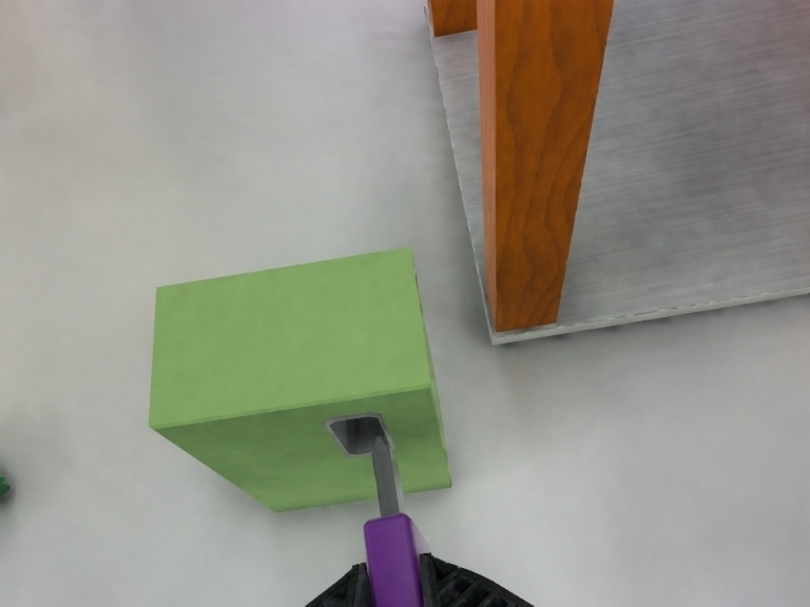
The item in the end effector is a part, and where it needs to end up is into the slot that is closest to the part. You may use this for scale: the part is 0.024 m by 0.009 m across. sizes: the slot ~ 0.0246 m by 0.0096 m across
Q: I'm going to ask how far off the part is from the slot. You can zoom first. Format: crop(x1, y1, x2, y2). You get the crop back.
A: crop(300, 317, 590, 607)
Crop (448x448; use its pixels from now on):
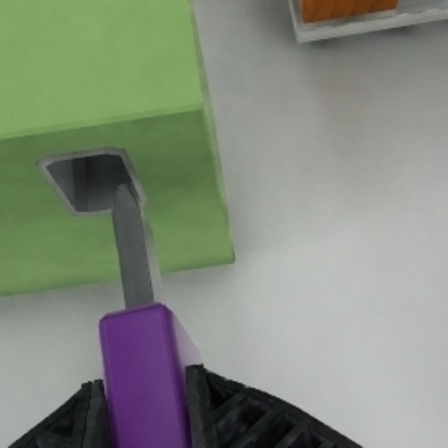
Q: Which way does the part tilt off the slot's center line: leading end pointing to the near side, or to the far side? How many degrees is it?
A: 5.3° to the far side
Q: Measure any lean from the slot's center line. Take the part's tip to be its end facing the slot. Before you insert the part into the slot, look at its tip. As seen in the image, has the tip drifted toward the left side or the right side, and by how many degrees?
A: The left side, 2.8 degrees
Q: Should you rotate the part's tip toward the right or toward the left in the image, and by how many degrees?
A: Toward the right, 2.8°
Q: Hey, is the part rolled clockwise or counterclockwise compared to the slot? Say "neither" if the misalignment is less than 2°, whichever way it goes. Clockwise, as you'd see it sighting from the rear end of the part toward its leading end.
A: counterclockwise
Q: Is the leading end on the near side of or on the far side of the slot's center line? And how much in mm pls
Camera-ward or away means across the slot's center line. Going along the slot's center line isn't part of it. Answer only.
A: 2.6 mm to the near side
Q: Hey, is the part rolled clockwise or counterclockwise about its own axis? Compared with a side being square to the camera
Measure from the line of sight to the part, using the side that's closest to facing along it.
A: counterclockwise
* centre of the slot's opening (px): (96, 185)
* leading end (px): (128, 193)
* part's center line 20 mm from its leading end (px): (152, 346)
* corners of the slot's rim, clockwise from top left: (42, 163), (118, 151), (142, 204), (77, 214)
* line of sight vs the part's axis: 68.2°
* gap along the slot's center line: 2.3 mm
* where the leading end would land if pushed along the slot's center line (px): (126, 176)
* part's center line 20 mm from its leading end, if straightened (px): (144, 350)
